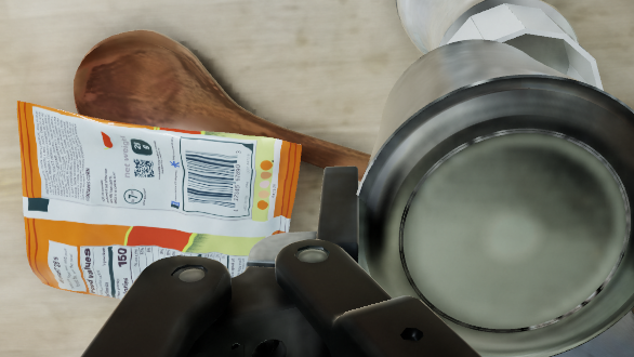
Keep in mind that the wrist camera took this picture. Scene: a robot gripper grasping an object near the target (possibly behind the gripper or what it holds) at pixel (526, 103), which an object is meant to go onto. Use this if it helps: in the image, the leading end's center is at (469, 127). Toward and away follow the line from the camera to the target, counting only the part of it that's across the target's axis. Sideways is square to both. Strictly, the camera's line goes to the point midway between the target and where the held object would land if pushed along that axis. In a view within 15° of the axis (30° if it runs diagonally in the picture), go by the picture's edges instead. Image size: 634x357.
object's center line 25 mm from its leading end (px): (484, 164)
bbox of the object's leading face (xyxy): [380, 38, 559, 207]
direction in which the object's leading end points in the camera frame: [0.01, -0.43, 0.90]
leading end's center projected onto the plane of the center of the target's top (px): (463, 112)
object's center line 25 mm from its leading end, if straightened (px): (482, 163)
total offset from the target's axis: 17.7 mm
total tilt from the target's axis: 1 degree
